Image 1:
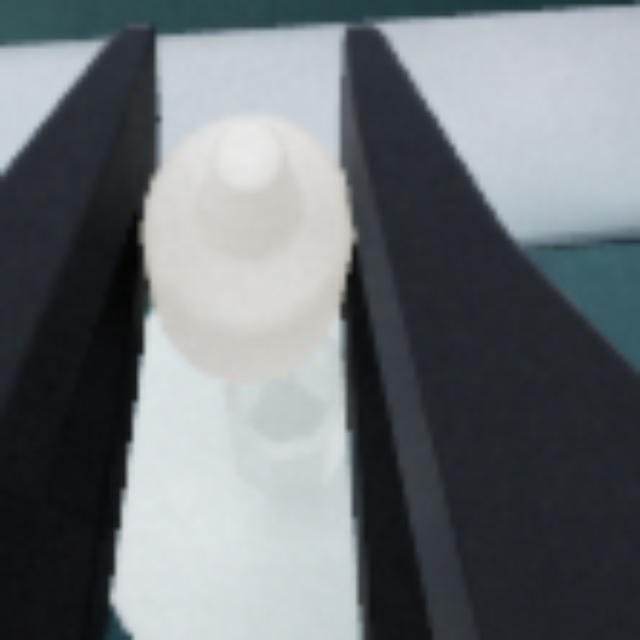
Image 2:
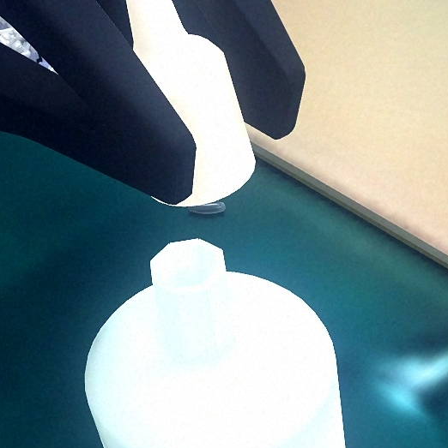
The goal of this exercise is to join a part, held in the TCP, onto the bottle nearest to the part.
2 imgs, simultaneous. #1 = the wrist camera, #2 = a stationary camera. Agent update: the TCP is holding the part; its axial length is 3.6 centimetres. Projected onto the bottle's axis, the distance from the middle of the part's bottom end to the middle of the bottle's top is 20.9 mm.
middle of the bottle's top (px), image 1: (285, 385)
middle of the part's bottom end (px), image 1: (248, 273)
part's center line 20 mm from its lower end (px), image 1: (242, 211)
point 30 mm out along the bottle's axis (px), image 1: (280, 274)
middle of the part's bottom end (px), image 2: (199, 171)
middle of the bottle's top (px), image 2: (187, 265)
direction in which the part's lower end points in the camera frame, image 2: [0.30, 0.74, 0.60]
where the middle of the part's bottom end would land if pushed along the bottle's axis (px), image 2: (214, 266)
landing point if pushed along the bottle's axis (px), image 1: (256, 349)
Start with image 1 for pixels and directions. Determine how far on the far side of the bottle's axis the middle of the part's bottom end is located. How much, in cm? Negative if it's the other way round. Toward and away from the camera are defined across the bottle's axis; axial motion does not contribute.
+0.4
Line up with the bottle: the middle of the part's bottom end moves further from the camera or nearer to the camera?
nearer
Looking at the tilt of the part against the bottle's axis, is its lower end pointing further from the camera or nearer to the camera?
further
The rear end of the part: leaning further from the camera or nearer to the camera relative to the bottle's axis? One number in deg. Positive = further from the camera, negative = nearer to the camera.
-7
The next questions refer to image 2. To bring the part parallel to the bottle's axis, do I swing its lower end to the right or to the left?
left
